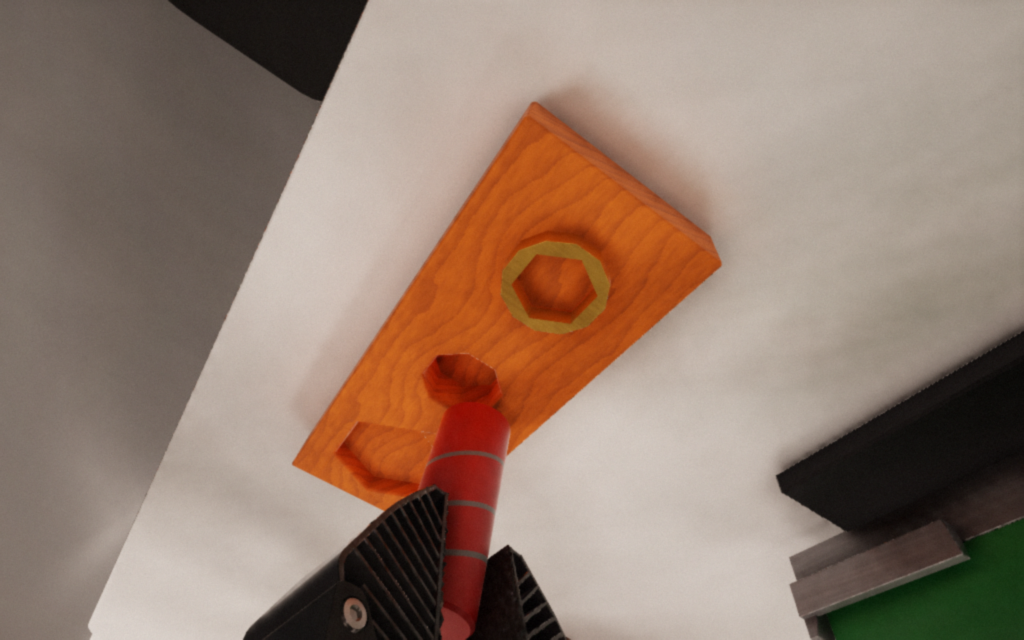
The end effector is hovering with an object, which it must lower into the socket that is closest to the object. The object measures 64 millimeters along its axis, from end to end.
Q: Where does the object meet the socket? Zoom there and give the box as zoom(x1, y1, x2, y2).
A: zoom(300, 260, 640, 600)
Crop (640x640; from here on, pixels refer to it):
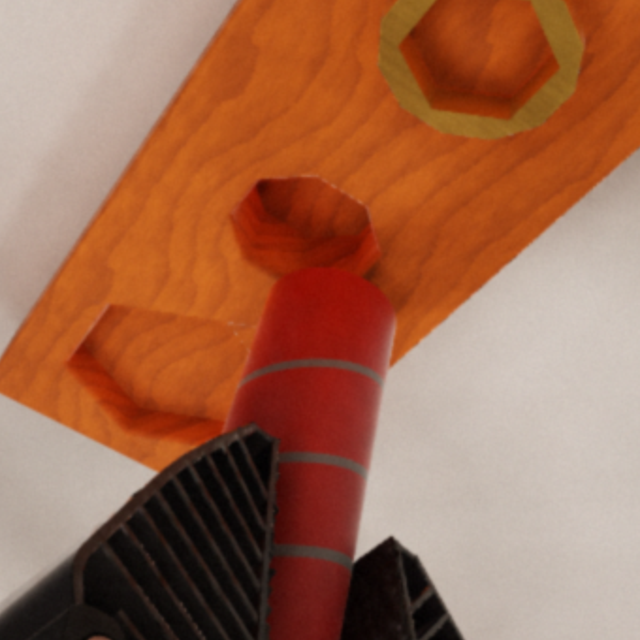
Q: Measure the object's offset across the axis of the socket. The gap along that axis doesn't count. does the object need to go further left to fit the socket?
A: yes
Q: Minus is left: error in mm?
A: 9 mm
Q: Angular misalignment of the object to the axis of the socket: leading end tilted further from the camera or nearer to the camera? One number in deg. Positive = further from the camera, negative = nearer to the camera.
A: -0.6
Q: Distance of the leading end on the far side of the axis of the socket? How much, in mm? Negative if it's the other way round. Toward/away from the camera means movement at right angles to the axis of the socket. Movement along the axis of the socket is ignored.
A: 8
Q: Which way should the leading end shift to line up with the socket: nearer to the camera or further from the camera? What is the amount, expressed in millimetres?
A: 8 mm nearer
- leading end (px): (331, 310)
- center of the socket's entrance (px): (303, 235)
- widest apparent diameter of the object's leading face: 131 px
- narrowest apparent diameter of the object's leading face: 88 px
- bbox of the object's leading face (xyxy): [267, 263, 396, 355]
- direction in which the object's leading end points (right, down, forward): [0.13, -0.58, 0.81]
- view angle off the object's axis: 48.8°
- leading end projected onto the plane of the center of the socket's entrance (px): (340, 279)
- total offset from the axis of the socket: 12 mm
